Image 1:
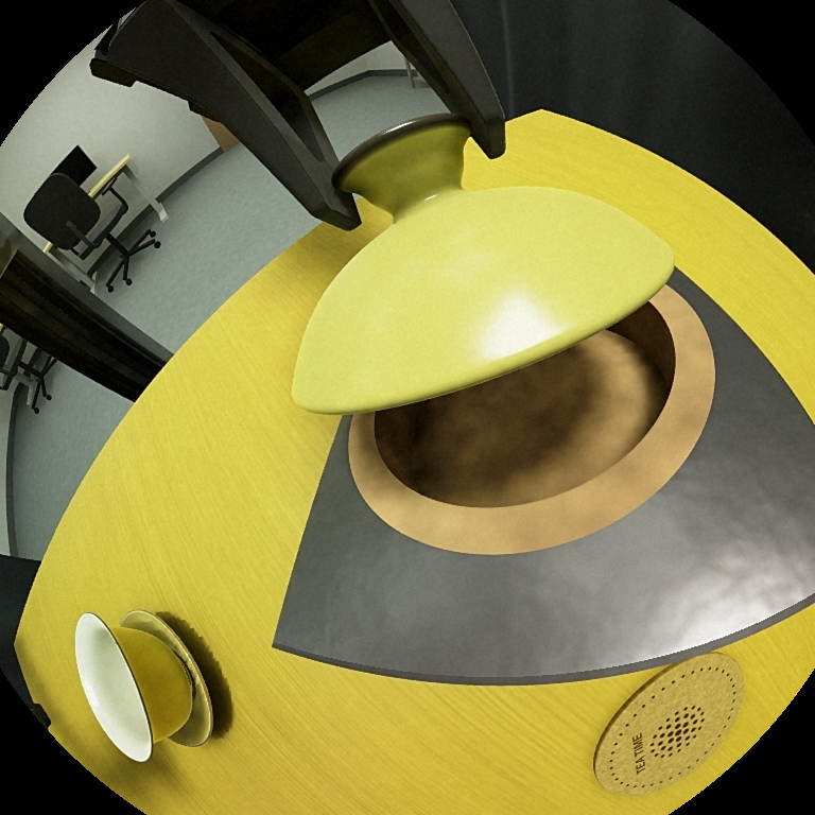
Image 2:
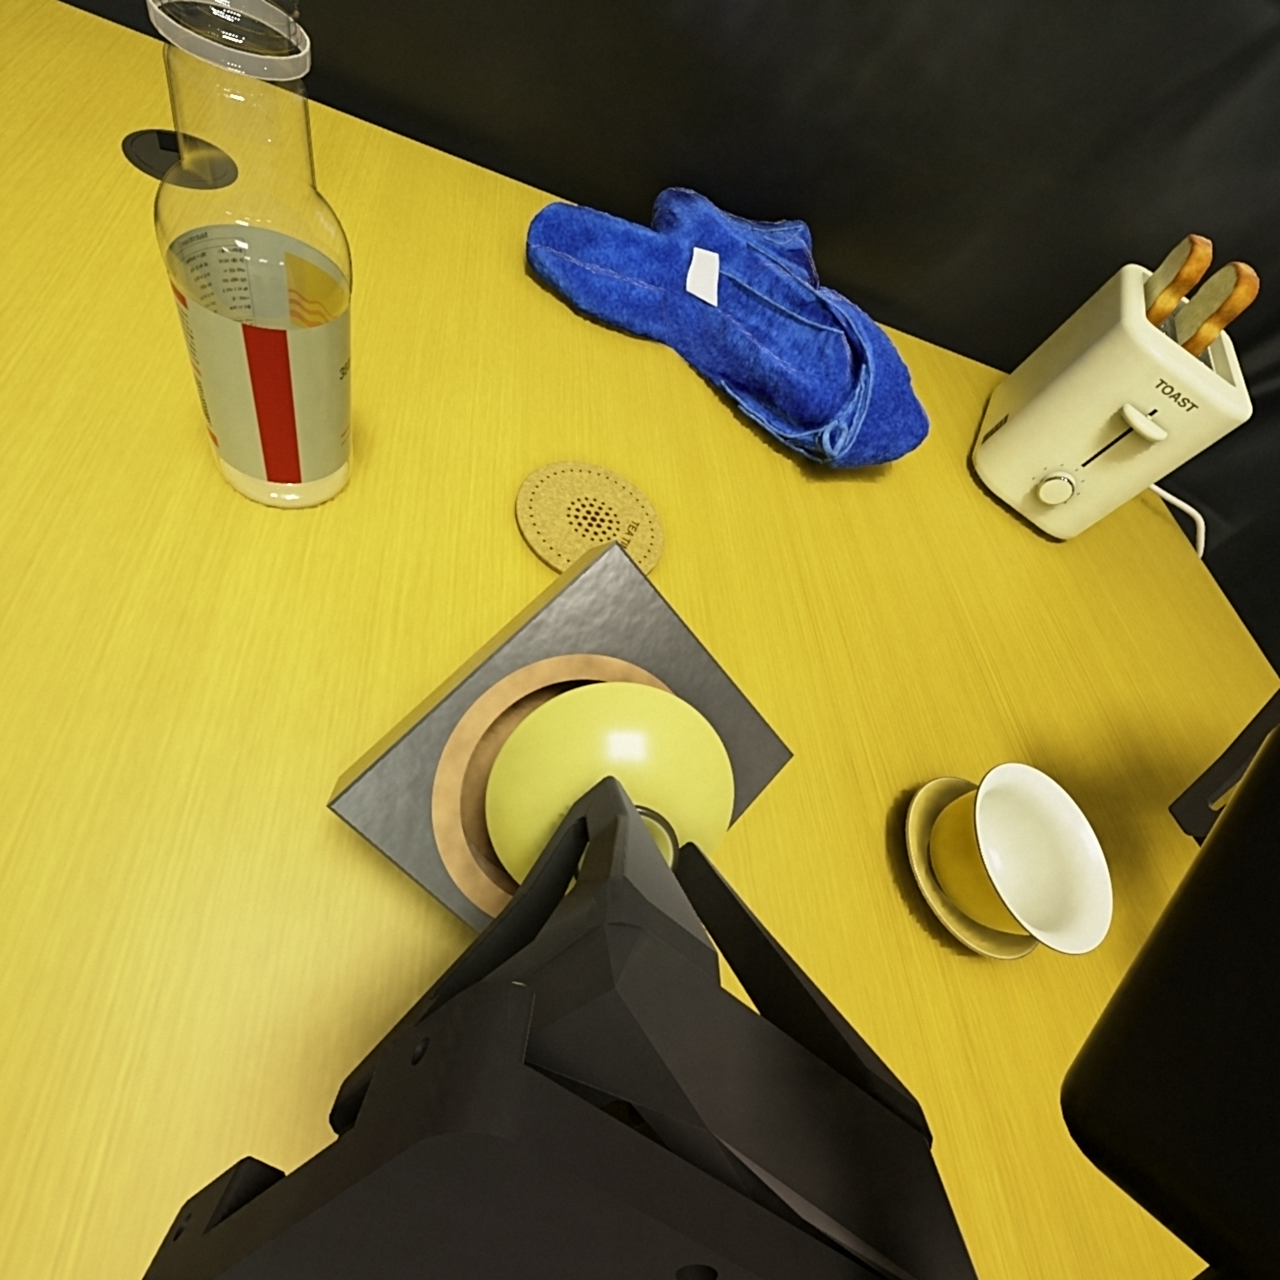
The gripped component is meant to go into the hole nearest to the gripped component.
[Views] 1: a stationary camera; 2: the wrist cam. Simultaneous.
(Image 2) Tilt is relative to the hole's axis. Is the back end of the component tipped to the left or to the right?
left

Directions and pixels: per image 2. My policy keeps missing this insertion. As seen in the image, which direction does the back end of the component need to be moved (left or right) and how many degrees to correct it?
Right, 12 degrees

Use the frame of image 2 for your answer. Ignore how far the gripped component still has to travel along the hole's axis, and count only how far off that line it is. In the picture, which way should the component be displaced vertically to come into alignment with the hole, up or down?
Down

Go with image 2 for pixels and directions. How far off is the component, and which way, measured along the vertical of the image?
3.2 mm toward the top

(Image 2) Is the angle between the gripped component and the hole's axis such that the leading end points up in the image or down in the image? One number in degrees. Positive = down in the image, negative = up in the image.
-8

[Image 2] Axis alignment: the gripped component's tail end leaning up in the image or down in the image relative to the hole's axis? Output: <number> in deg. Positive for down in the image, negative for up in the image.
8

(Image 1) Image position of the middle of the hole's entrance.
(509, 357)

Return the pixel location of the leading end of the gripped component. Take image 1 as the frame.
(472, 300)

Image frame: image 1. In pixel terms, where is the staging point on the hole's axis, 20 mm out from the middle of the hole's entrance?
(476, 287)

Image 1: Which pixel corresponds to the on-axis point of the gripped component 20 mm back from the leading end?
(429, 206)

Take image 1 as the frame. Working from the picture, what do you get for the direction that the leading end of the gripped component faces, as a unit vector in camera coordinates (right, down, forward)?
[0.43, 0.81, 0.40]

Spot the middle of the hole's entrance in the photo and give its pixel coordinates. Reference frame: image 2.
(579, 794)

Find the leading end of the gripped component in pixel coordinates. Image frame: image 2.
(612, 801)

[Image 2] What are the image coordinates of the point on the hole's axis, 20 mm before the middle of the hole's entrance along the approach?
(596, 812)

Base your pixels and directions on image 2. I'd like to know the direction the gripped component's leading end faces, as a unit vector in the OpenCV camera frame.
[-0.15, -0.19, 0.97]

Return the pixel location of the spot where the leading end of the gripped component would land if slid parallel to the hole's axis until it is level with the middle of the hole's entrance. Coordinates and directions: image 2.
(594, 783)

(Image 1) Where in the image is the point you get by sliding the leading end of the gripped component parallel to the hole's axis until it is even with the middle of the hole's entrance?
(508, 374)
